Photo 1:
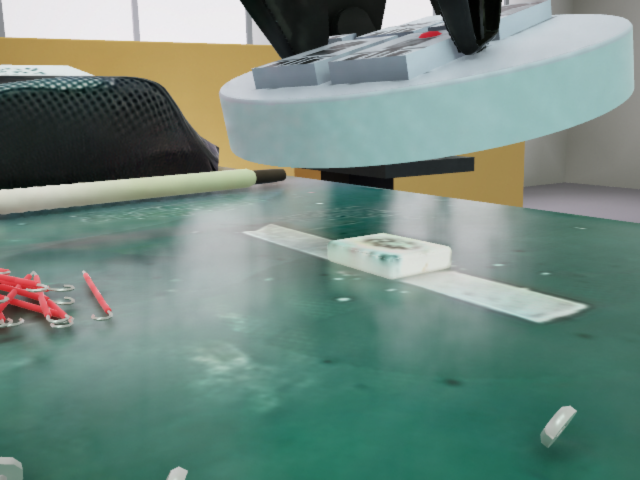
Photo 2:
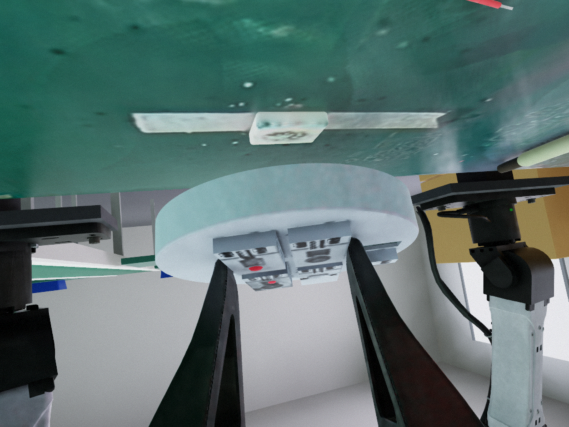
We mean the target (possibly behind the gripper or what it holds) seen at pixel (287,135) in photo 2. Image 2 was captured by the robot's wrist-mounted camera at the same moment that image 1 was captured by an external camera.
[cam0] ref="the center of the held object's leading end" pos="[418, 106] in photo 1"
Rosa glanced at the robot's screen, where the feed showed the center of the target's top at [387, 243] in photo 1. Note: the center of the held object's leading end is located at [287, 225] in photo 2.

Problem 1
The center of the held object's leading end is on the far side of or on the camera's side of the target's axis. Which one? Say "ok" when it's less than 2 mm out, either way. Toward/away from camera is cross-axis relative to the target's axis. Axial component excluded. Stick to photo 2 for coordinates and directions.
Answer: Far side
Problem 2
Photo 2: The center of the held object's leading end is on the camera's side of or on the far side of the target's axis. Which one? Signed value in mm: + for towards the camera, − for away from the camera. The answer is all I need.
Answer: -8
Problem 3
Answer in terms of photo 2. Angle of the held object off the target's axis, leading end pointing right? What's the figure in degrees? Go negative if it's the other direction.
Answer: 0
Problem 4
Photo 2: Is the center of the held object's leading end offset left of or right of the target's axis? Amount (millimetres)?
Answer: 5 mm left
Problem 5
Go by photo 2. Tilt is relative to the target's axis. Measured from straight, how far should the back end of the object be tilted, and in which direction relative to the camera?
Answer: 14°, away from the camera
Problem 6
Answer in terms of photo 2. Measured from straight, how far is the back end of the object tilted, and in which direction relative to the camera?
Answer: 14°, toward the camera
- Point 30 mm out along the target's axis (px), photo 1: [386, 135]
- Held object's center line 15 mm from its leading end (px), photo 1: [411, 51]
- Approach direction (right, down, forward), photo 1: [0.02, 0.98, 0.19]
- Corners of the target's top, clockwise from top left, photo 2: [257, 125], [331, 124], [312, 143], [248, 146]
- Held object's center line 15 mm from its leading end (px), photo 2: [291, 258]
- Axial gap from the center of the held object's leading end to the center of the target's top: 37 mm
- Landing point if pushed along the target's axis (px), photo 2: [276, 143]
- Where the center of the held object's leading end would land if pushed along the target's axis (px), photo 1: [418, 240]
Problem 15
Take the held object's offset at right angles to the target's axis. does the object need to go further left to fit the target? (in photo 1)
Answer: yes
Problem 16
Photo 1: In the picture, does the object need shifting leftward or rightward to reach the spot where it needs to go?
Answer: It needs shifting leftward.
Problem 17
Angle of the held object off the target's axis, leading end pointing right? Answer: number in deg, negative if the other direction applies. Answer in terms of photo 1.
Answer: 7
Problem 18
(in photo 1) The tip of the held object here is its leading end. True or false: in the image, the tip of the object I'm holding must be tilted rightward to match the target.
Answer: False
